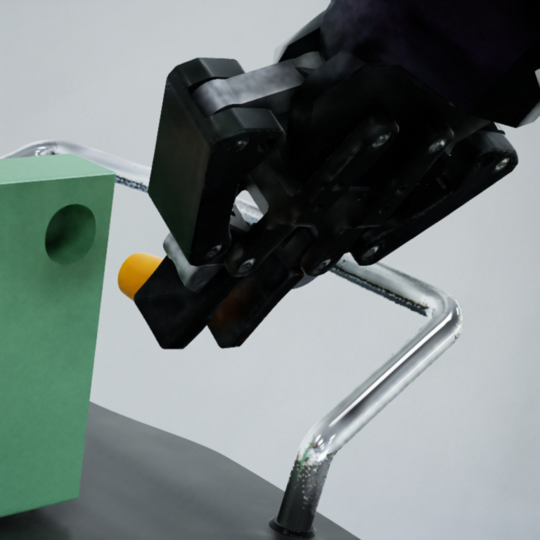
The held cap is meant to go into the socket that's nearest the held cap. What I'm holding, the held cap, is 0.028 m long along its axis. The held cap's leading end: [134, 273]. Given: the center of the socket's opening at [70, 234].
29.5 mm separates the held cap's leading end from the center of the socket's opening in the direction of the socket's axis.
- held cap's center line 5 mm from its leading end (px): [144, 278]
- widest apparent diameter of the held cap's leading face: 47 px
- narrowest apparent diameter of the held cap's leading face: 33 px
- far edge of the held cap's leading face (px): [149, 280]
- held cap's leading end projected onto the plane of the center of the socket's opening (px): [78, 246]

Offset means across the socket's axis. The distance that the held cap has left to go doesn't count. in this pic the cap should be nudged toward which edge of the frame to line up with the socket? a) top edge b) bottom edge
a

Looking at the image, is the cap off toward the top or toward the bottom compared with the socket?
It's off toward the bottom of the image.

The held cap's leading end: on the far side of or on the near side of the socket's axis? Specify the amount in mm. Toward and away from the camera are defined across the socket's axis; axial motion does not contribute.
far side, 6 mm

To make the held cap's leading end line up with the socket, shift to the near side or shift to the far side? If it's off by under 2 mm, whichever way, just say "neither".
near side
